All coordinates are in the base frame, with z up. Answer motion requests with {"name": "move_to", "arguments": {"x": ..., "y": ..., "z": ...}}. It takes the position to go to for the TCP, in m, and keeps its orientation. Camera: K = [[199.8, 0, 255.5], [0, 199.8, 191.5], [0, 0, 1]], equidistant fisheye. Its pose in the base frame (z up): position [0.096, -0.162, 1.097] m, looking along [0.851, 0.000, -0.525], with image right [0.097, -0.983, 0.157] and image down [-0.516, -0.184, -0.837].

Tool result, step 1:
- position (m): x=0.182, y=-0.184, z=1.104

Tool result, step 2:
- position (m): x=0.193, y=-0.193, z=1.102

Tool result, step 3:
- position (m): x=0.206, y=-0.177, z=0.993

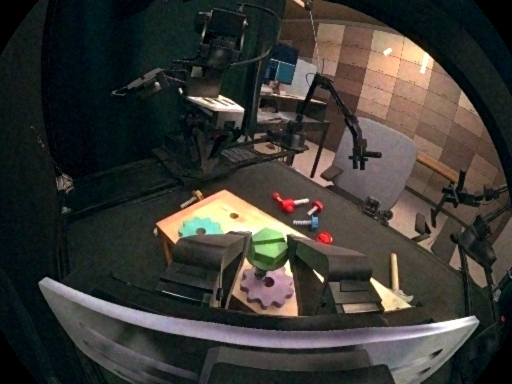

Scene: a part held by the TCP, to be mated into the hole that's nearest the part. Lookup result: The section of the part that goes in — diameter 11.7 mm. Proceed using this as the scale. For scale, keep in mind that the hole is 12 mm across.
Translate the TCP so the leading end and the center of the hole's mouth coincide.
{"name": "move_to", "arguments": {"x": 0.203, "y": -0.186, "z": 0.989}}

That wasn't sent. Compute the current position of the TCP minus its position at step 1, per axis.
x=0.024, y=0.007, z=-0.111
